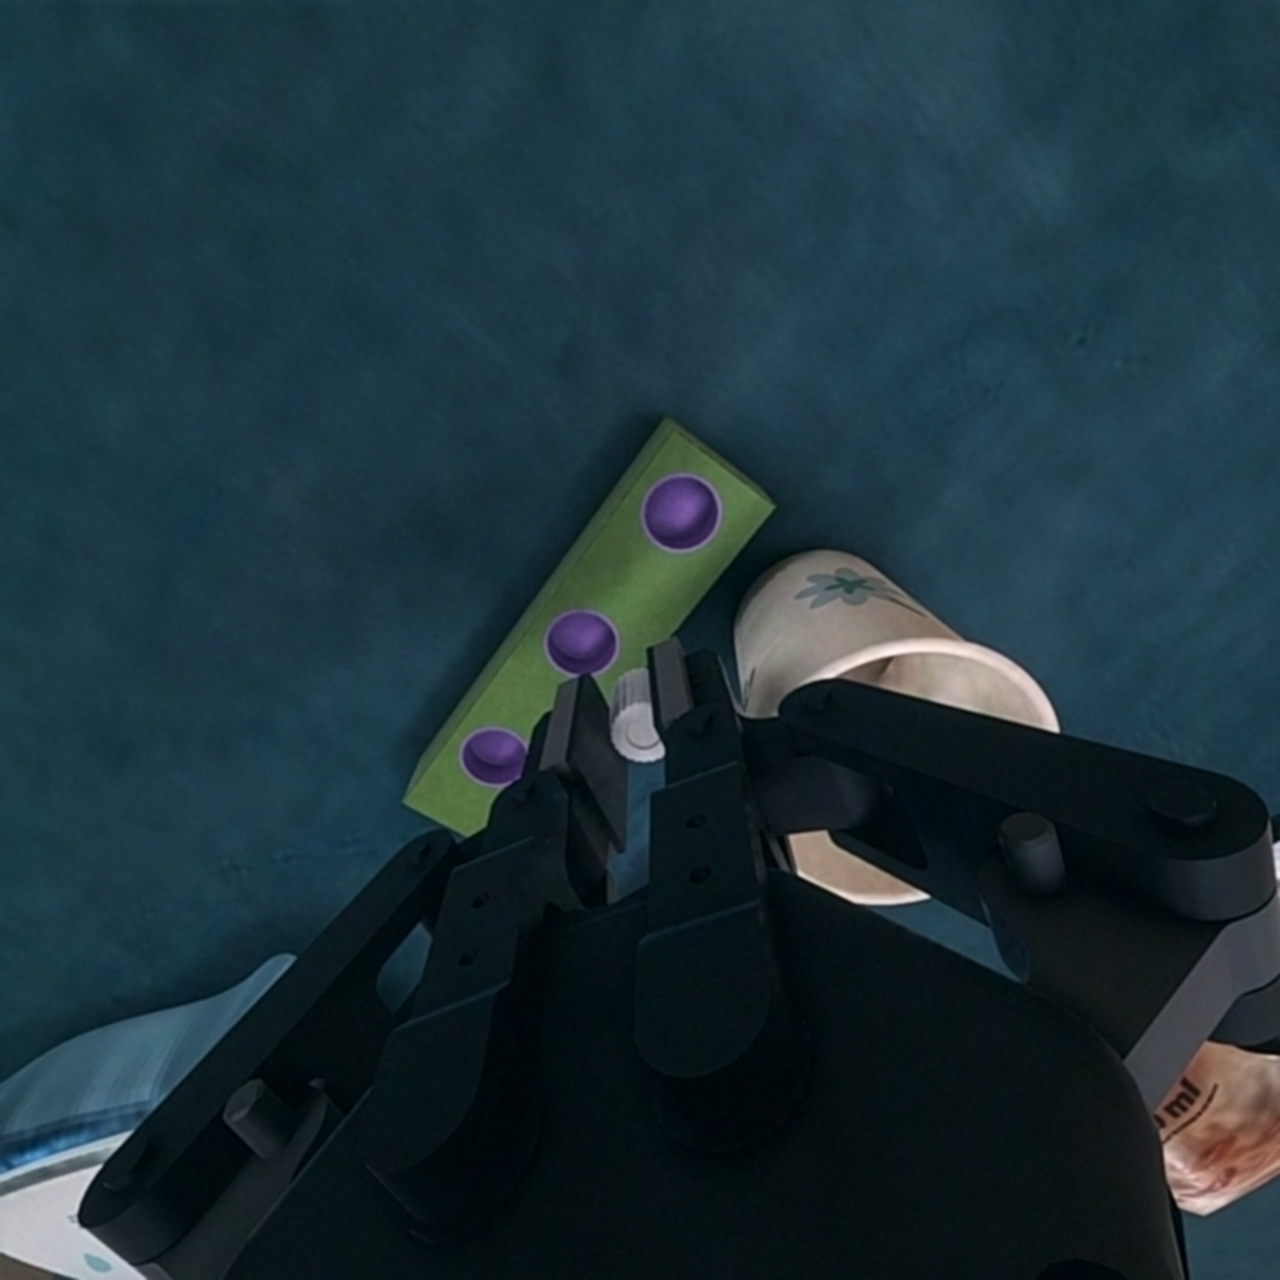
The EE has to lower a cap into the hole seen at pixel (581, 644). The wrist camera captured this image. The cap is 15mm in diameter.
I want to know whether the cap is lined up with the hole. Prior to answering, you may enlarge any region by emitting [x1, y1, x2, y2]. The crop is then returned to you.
[490, 540, 760, 810]
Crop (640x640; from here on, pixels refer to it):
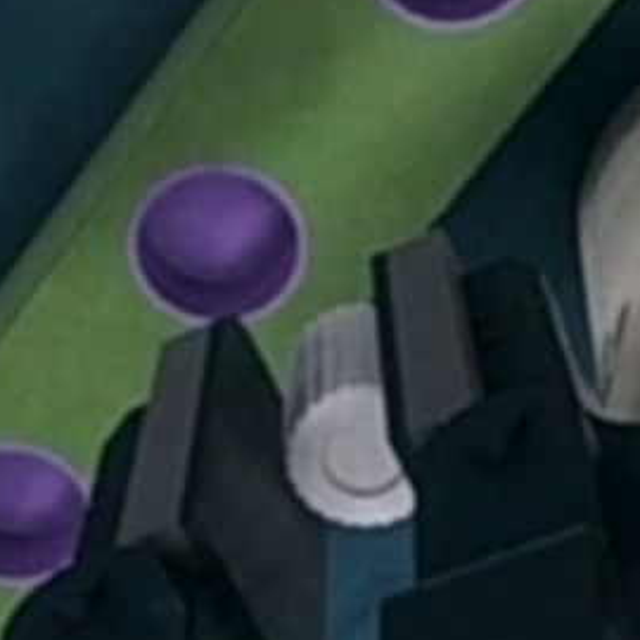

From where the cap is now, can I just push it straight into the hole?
No. Tilt the cap's rear end 4 deg away from the camera, pivoting on its leading end. Shift the cap 16 mm left and 8 mm away from the camera. Then guide it straight in.
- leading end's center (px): (362, 372)
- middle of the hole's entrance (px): (217, 246)
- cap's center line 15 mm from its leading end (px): (364, 443)
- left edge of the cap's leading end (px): (284, 371)
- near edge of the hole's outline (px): (216, 170)
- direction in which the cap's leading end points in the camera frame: [-0.01, -0.35, 0.94]
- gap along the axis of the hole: 47 mm
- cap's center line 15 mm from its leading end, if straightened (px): (369, 453)
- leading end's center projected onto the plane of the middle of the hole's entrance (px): (346, 185)
